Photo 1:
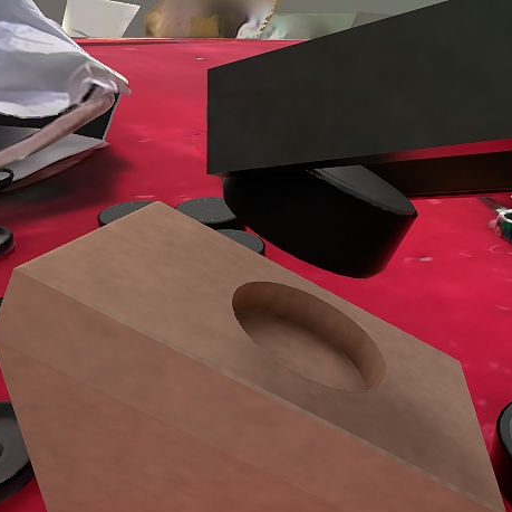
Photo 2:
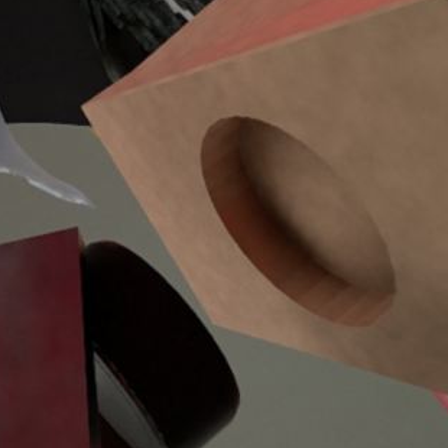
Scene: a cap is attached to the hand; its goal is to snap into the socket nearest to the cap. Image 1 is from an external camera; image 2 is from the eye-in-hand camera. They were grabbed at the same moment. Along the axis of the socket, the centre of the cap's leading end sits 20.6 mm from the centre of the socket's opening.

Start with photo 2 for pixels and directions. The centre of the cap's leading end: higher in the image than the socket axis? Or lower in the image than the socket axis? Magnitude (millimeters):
0 mm

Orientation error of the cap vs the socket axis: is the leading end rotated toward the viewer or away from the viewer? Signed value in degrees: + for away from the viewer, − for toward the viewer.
0

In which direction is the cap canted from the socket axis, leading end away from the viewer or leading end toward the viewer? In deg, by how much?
0 degrees

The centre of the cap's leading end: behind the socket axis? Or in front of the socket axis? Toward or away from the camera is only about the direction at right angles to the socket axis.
Behind

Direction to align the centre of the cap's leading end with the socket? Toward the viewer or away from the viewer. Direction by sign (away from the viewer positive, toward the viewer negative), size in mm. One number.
-13
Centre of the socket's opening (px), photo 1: [312, 331]
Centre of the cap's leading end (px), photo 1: [303, 229]
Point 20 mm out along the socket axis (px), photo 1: [357, 253]
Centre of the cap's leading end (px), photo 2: [164, 326]
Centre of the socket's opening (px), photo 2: [288, 225]
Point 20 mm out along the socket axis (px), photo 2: [187, 307]
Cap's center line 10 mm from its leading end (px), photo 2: [115, 366]
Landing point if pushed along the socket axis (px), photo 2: [258, 249]
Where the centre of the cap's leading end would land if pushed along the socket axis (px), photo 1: [257, 315]

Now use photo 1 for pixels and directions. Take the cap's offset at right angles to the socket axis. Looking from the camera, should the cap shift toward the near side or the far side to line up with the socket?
Far side

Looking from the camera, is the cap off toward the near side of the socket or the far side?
Near side
